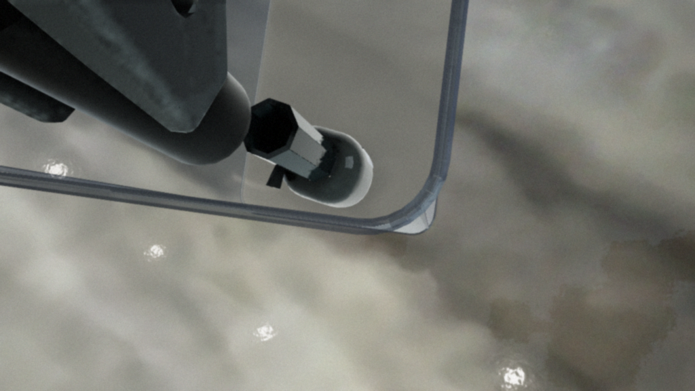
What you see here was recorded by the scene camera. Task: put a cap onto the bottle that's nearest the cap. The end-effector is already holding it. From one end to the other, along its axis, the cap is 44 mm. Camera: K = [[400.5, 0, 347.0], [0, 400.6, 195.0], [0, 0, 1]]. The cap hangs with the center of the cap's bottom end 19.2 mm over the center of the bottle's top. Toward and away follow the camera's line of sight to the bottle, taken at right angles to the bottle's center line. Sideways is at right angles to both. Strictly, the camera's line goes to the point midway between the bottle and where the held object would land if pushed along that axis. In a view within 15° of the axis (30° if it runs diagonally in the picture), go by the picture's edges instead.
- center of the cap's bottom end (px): (205, 118)
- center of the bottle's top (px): (268, 128)
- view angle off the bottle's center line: 27°
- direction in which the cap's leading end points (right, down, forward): [0.17, 0.18, 0.97]
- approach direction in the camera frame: [0.20, 0.10, 0.97]
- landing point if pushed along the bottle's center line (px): (246, 140)
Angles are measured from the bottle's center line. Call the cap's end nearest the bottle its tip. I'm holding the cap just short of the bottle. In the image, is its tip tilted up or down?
Down
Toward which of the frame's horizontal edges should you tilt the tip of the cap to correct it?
Toward the top edge
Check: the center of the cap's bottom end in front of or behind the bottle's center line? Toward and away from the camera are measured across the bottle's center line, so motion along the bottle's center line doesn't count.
behind
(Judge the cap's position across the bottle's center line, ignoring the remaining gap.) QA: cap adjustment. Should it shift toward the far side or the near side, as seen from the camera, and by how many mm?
Near side, 3.6 mm
